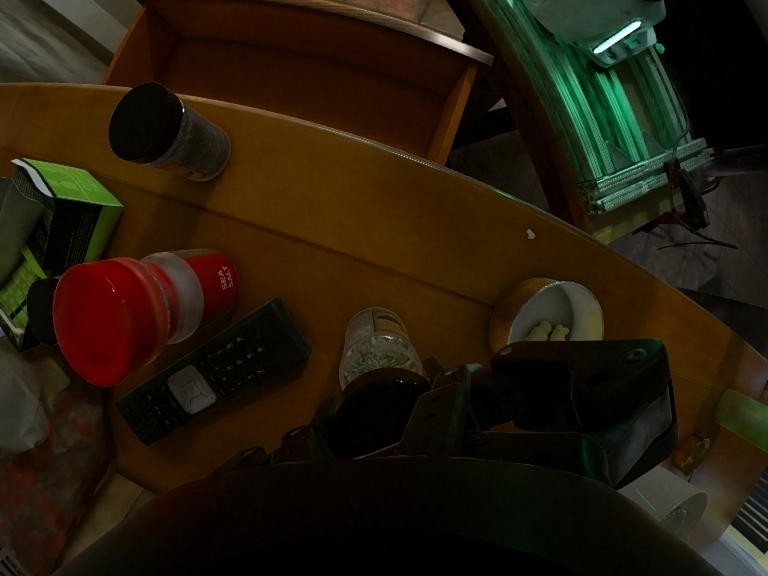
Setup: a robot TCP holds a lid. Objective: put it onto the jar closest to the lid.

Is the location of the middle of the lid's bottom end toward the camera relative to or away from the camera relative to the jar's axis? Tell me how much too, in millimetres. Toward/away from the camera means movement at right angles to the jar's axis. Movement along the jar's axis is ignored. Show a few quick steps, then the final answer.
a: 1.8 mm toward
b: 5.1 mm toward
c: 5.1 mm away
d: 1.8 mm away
Leading end at (389, 415), jar at (381, 376)
Gap along the axis ≈ 38.2 mm
Pushed straight on, it lands at (383, 379)
Its miss has a component of 3.1 px away from the camera
Scale that way ≈ 1.73 px/mm
Offset = 3.1 / 1.73 = 1.8 mm
Answer: d
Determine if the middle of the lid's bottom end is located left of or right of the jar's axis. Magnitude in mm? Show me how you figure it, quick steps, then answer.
Leading end at (389, 415), jar at (381, 376)
Gap along the axis ≈ 38.2 mm
Pushed straight on, it lands at (383, 379)
Its miss has a component of 1.7 px right
Scale that way ≈ 1.91 px/mm
Offset = 1.7 / 1.91 = 0.9 mm
Answer: Right, 0.9 mm
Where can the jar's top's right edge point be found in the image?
(422, 369)
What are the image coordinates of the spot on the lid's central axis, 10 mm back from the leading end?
(390, 427)
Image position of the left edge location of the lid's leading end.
(336, 421)
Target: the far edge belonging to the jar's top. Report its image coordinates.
(386, 411)
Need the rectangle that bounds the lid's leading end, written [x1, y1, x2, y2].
[335, 366, 441, 457]
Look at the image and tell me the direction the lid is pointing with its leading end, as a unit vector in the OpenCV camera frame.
[-0.05, -0.14, 0.99]
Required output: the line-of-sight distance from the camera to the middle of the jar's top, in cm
17.7 cm
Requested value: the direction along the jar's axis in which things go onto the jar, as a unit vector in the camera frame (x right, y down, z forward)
[-0.06, -0.15, 0.99]
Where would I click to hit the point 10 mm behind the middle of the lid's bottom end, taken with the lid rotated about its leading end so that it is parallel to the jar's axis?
(391, 428)
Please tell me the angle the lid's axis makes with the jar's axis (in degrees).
1°
